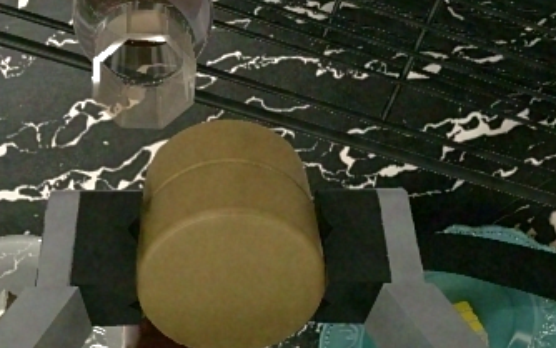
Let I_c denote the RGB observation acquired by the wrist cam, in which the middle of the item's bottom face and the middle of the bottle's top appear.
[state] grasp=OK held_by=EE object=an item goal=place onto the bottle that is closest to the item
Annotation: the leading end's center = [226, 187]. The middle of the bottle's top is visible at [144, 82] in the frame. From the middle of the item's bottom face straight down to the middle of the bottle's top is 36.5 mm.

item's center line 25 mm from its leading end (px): [231, 283]
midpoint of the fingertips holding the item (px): [228, 198]
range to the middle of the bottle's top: 16.7 cm
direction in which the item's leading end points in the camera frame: [-0.04, -0.46, 0.89]
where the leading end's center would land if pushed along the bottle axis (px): [209, 108]
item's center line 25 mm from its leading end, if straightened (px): [243, 269]
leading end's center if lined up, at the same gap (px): [145, 157]
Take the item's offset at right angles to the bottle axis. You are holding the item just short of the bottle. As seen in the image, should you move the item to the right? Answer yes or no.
No
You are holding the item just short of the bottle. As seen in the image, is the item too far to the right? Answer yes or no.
Yes
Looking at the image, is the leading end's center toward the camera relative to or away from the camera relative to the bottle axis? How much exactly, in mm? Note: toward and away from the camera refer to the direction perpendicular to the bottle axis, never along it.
away, 8.0 mm
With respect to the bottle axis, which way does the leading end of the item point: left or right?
right
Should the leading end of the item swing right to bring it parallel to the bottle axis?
no
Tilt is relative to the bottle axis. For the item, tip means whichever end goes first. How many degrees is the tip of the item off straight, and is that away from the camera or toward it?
5°, toward the camera
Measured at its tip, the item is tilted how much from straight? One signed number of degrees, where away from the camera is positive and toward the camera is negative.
-5°
